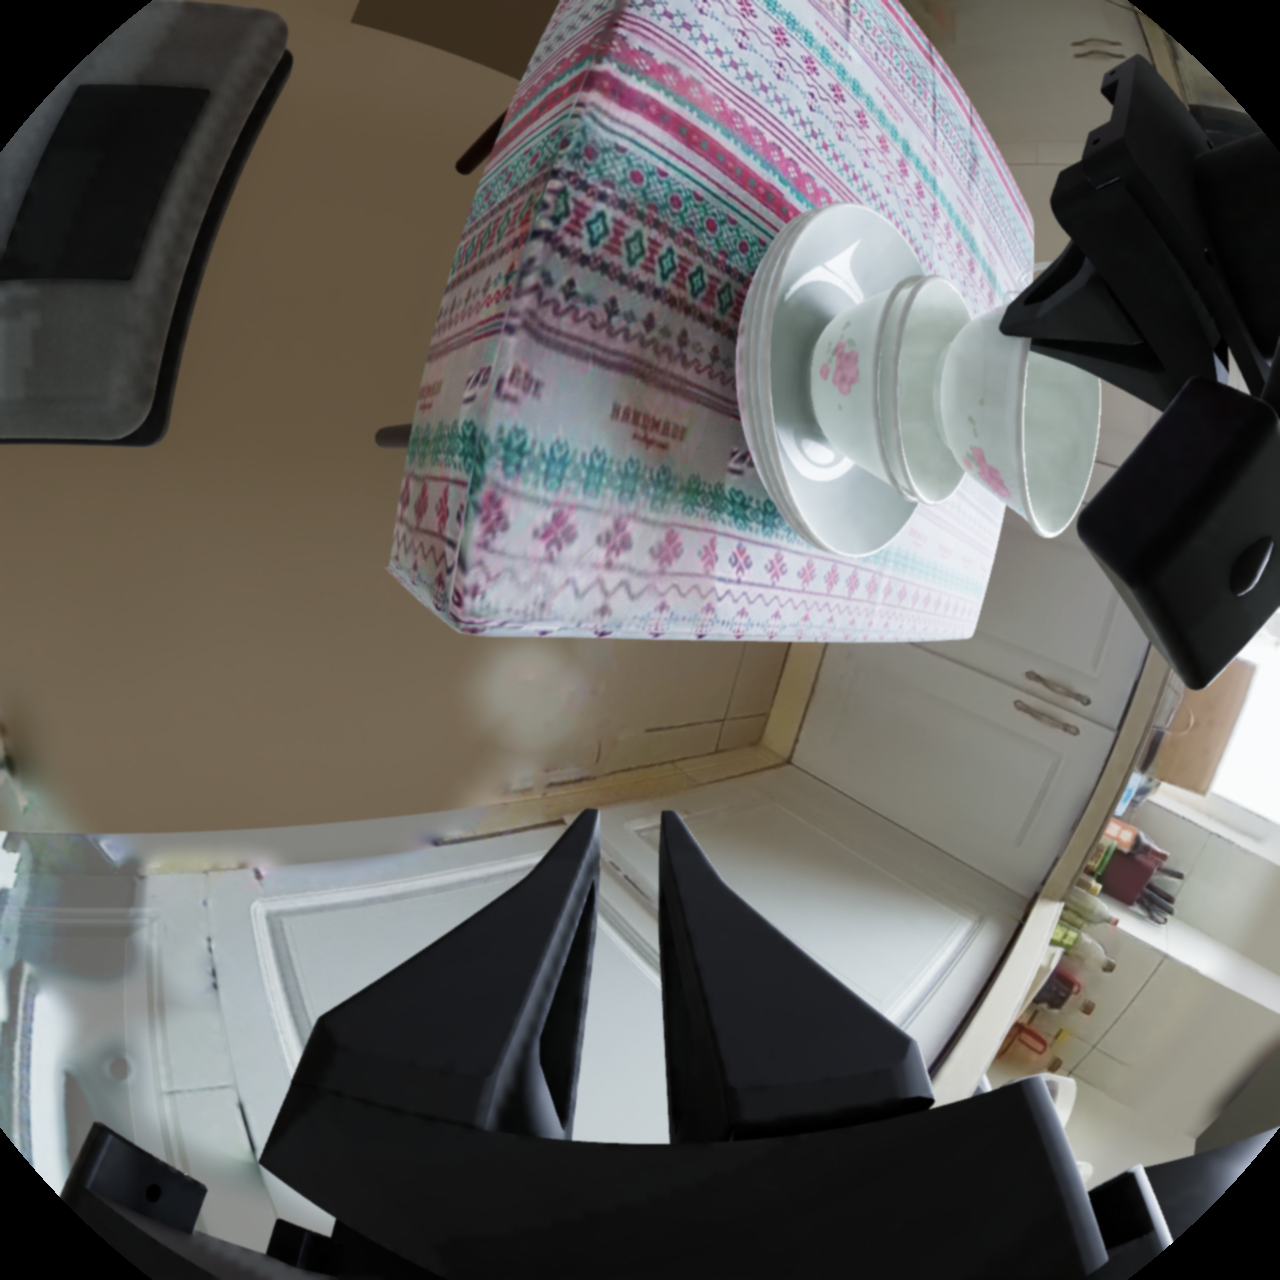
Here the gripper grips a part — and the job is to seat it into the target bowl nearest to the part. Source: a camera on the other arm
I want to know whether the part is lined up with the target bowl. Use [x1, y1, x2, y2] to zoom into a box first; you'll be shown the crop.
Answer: [790, 140, 1190, 540]
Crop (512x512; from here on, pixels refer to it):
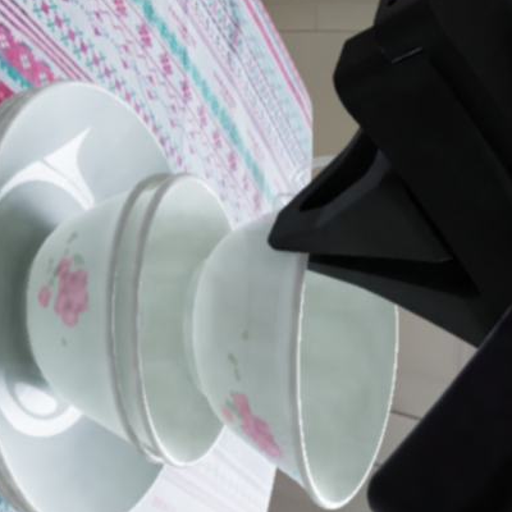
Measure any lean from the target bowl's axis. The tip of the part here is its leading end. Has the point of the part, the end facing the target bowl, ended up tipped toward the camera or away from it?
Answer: Away from it
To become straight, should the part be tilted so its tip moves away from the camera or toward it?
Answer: It should be tilted so its tip moves toward the camera.
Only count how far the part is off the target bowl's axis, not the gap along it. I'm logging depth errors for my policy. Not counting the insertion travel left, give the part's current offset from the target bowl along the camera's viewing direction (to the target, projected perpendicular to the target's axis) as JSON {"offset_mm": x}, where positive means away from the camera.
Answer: {"offset_mm": 7.7}
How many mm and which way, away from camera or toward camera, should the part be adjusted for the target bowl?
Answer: 7.7 mm toward the camera.
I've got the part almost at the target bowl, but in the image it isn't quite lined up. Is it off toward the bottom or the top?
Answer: bottom
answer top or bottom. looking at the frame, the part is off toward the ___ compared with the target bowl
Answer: bottom
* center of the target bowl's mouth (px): [200, 323]
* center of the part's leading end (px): [220, 328]
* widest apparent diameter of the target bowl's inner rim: 278 px
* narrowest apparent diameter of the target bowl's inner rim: 105 px
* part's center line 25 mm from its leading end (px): [280, 335]
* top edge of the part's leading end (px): [220, 255]
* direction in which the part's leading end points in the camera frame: [-0.48, -0.36, 0.80]
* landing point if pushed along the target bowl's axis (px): [208, 326]
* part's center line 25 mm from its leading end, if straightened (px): [284, 336]
